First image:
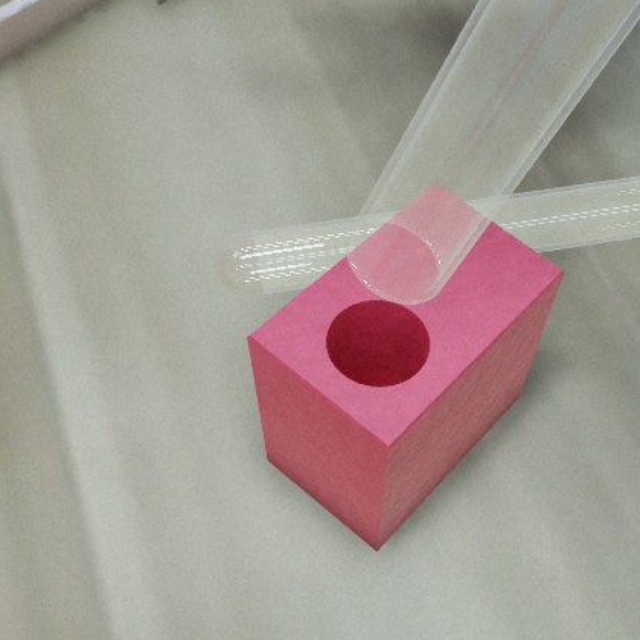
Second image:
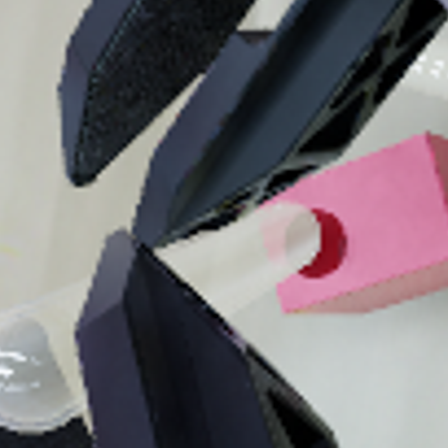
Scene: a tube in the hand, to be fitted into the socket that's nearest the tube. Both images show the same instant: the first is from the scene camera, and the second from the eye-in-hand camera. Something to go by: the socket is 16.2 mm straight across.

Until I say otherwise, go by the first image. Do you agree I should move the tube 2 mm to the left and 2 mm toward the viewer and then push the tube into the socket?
Not yet. Swing the tube's rear end 19° to the left and 2° toward the viewer, pivoting on its leading end. Then make that move, and slide it straight in.
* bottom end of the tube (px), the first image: [395, 261]
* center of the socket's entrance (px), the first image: [378, 342]
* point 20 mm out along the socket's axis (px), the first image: [384, 262]
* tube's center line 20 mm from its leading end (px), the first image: [457, 165]
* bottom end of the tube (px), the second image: [287, 236]
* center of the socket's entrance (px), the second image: [314, 243]
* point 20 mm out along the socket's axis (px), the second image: [273, 239]
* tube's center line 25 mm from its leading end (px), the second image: [263, 248]
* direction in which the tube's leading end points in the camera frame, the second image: [0.21, -0.14, 0.97]
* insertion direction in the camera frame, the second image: [0.49, 0.02, 0.87]
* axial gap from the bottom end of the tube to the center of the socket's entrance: 18 mm
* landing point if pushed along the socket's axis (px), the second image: [324, 240]
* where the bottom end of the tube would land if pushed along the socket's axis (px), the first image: [388, 333]
